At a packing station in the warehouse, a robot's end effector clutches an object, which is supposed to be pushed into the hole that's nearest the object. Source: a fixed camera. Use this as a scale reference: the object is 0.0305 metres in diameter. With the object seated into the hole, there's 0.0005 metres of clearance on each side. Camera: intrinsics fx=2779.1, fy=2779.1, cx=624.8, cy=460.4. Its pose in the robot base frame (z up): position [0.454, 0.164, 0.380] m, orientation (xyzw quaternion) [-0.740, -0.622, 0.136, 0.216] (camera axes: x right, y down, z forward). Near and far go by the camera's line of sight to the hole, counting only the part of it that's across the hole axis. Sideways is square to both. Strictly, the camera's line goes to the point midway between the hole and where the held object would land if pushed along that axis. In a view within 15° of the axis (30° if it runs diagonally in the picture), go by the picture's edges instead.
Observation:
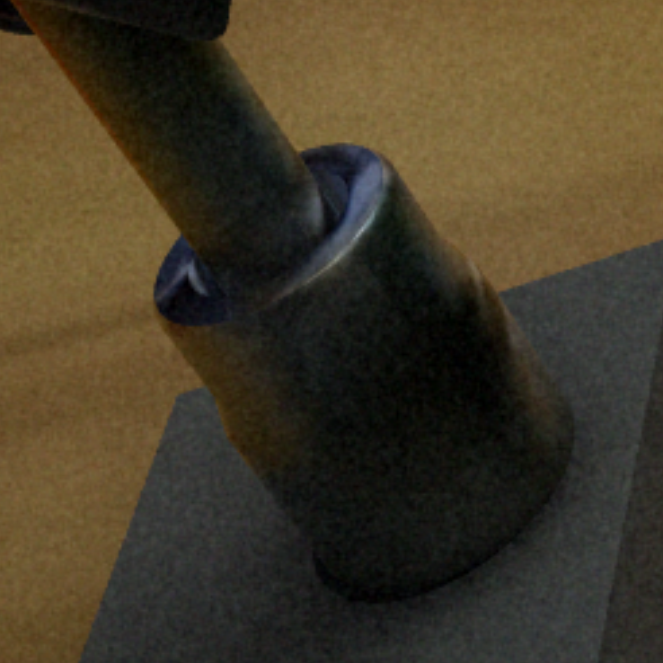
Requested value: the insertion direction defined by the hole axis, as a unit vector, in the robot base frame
[0.40, 0.45, -0.80]

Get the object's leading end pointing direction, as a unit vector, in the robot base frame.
[0.41, 0.44, -0.80]

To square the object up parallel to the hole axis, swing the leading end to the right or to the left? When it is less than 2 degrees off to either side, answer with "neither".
neither

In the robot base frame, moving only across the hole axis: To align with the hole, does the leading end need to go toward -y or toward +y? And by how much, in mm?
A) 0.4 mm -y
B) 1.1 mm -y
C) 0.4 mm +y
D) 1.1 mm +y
B

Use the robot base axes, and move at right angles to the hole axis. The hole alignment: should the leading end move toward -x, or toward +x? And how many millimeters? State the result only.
1.0 mm -x

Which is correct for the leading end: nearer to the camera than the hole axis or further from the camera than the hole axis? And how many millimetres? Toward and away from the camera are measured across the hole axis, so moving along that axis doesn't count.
1.6 mm nearer

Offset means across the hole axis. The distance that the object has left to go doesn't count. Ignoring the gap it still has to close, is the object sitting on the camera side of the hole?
Yes

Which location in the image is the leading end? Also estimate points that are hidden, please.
(449, 486)

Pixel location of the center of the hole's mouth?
(440, 488)

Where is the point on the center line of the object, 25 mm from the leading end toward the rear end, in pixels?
(326, 314)

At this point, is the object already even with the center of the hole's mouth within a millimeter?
yes

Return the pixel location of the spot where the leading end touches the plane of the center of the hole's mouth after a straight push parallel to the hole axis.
(452, 489)

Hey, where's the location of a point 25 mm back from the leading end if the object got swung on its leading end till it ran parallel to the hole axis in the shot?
(323, 317)

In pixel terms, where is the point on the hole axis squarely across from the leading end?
(437, 484)
